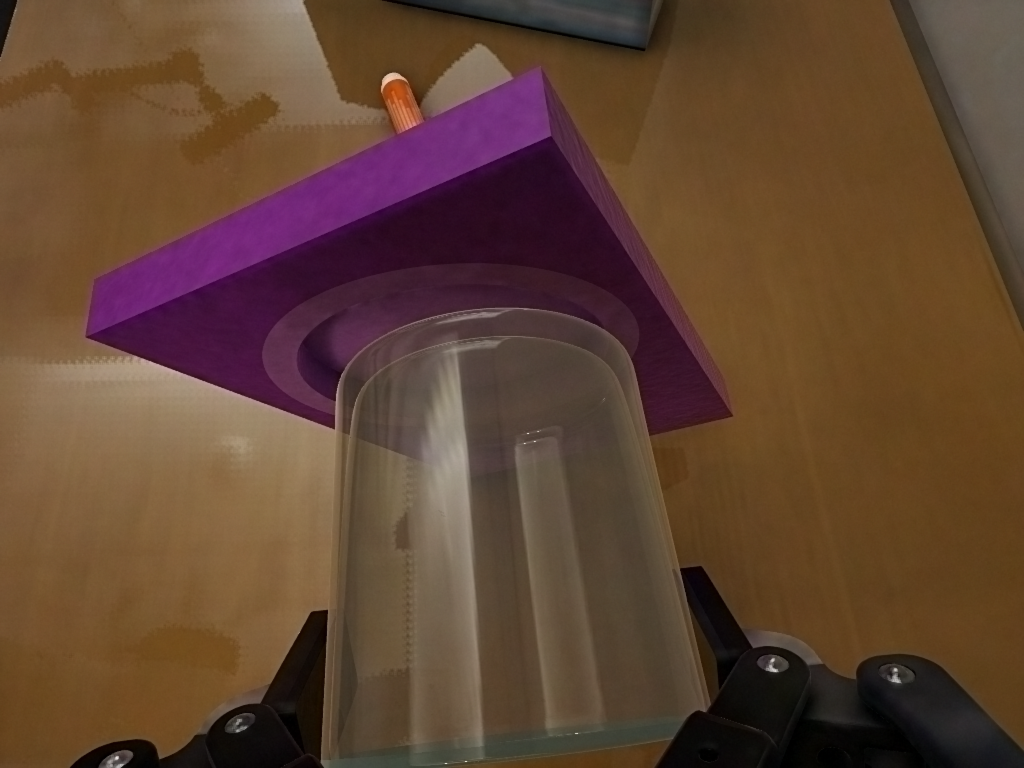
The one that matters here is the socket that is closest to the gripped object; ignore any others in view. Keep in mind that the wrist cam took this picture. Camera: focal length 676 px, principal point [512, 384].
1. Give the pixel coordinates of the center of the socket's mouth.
[456, 365]
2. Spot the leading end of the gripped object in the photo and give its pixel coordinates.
[486, 378]
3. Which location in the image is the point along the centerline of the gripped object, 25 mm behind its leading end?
[494, 466]
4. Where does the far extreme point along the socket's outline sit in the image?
[463, 417]
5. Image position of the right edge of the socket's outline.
[607, 353]
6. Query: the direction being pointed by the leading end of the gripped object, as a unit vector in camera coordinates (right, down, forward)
[-0.10, -0.89, 0.44]
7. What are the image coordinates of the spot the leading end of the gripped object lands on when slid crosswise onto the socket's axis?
[457, 380]
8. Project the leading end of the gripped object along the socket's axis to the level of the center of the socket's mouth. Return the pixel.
[484, 363]
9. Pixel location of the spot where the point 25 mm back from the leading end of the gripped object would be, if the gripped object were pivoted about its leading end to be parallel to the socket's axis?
[494, 467]
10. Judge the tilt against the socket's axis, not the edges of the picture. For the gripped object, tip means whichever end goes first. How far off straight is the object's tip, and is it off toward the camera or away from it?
4°, away from the camera
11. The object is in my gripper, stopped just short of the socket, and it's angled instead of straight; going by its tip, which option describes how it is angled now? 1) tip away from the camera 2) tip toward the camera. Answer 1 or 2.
1
